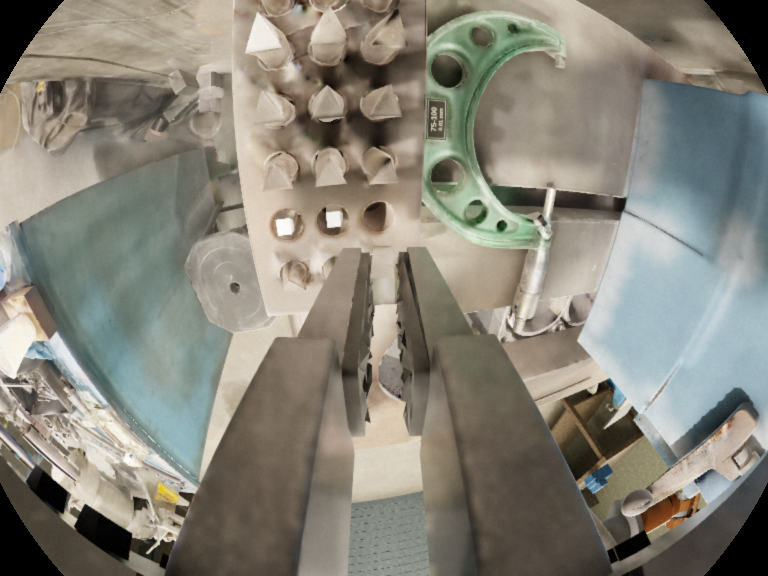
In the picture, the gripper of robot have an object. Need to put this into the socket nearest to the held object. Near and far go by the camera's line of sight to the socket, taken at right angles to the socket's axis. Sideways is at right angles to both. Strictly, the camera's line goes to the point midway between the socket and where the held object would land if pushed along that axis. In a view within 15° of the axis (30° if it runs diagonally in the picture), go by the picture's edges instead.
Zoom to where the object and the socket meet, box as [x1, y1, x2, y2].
[310, 170, 470, 330]
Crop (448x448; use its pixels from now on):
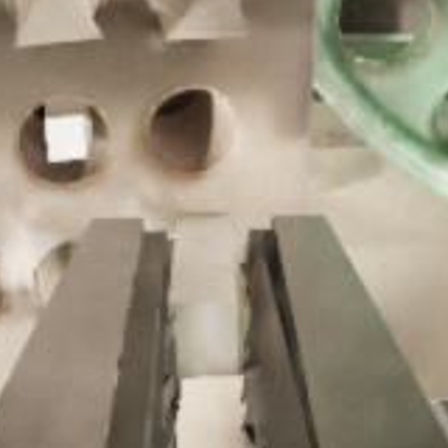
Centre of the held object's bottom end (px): [208, 240]
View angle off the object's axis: 18°
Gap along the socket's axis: 29.3 mm
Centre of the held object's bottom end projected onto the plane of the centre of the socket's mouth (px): [166, 147]
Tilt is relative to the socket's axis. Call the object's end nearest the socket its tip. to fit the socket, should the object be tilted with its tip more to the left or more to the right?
left
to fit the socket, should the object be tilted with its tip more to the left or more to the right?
left
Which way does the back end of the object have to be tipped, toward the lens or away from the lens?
Away from the lens
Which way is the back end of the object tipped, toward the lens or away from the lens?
Toward the lens
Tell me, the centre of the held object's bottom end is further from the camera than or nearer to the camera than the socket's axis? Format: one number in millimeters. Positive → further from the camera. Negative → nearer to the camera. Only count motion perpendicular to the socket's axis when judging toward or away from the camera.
0.1
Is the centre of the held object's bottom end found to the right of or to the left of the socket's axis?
Left
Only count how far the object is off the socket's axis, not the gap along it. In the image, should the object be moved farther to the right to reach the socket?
Yes
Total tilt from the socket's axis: 13°
